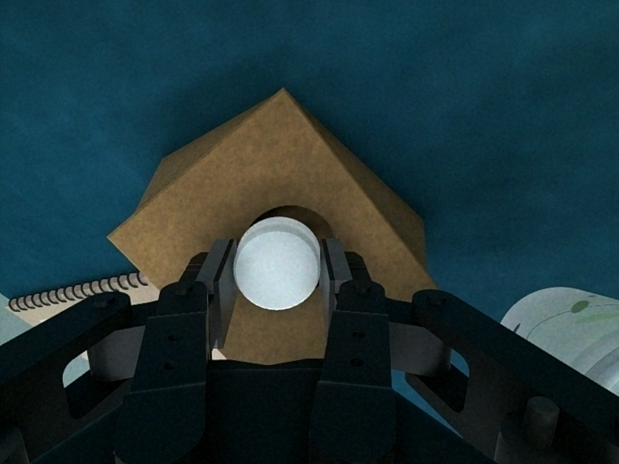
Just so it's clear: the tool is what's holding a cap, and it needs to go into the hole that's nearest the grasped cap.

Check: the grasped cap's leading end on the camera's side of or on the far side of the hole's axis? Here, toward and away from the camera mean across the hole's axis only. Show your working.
Leading end at (279, 256), hole at (290, 251)
Gap along the axis ≈ 1.5 mm
Pushed straight in, it lands at (279, 255)
Its miss has a component of 3.5 px away from the camera
Scale that way ≈ 2.54 px/mm
Offset = 3.5 / 2.54 = 1.4 mm
Final answer: Far side
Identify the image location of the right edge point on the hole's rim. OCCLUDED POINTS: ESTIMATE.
(337, 250)
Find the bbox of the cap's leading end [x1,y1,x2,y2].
[237, 216, 320, 295]
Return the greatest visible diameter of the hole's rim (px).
96
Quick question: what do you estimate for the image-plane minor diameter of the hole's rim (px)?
90
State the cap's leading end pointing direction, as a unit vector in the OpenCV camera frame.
[-0.04, -0.25, 0.97]
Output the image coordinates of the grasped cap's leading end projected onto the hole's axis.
(290, 252)
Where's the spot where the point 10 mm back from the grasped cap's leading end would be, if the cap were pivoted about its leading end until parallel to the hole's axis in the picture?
(278, 265)
